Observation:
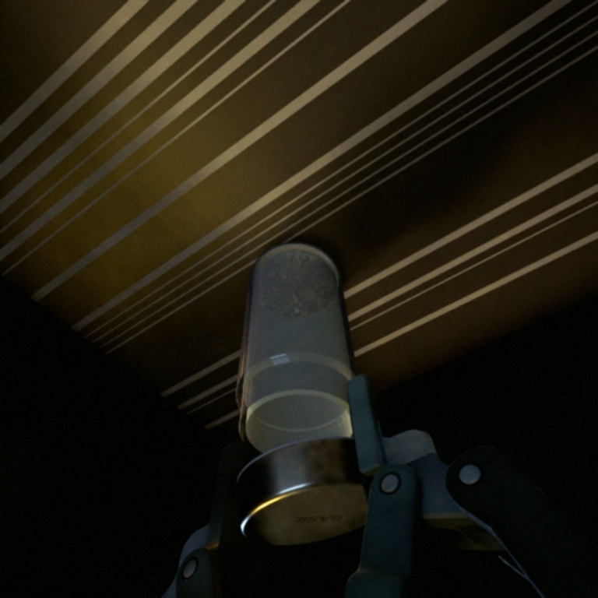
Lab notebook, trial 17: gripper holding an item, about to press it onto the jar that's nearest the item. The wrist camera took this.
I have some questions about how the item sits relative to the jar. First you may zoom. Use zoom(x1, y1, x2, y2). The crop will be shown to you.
zoom(190, 320, 430, 560)
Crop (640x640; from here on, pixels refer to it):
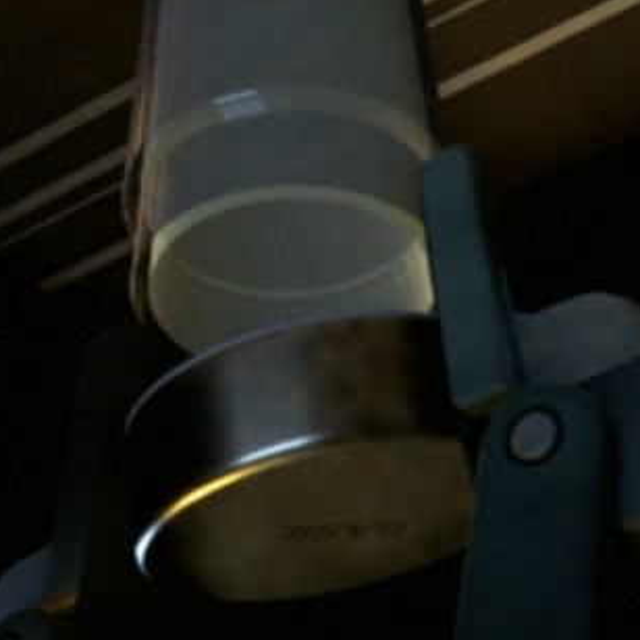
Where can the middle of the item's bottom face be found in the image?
(315, 407)
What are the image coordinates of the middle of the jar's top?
(289, 216)
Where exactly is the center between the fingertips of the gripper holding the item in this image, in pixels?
(312, 277)
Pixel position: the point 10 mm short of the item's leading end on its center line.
(332, 493)
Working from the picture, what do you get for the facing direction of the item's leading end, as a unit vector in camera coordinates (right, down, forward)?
[-0.18, -0.70, 0.69]
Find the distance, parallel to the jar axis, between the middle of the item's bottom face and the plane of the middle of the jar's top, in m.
0.0246 m
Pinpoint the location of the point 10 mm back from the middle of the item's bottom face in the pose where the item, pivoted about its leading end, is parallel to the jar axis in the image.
(319, 489)
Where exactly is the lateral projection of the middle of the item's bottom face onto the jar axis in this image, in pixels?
(294, 384)
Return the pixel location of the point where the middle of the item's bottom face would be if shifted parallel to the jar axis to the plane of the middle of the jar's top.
(308, 239)
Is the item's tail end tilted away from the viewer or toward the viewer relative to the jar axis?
away
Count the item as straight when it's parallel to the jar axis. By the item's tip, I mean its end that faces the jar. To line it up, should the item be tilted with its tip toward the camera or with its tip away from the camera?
Tilt it 8.3° with its tip away from the camera.
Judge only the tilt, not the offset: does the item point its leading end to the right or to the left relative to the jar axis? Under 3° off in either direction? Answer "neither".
left
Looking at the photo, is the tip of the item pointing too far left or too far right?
It's pointing too far left.
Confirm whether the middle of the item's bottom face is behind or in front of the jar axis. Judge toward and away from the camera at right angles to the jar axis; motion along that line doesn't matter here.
behind
